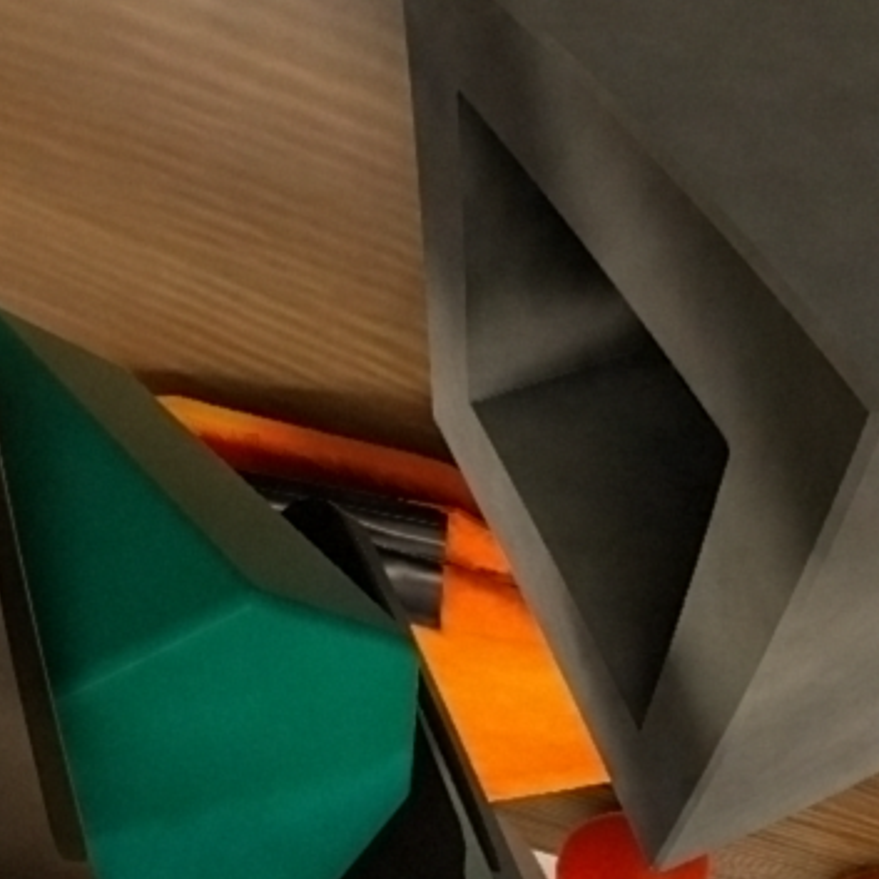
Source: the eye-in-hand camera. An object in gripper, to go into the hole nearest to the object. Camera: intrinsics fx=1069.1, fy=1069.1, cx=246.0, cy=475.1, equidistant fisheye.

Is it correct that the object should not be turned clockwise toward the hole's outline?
No
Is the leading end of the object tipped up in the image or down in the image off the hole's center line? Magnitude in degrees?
Up, 7 degrees
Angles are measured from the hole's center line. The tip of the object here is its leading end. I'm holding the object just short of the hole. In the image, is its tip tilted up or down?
Up
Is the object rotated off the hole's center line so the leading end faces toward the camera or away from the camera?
Away
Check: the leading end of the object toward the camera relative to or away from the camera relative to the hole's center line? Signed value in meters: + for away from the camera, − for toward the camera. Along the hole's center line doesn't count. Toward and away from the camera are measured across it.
0.000
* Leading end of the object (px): (255, 562)
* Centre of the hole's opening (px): (560, 416)
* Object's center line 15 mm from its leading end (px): (80, 645)
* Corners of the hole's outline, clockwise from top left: (456, 86), (731, 447), (639, 733), (467, 400)
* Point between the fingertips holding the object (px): (55, 498)
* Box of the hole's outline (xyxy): [456, 86, 731, 733]
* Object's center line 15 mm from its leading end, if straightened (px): (69, 619)
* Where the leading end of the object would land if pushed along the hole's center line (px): (575, 459)
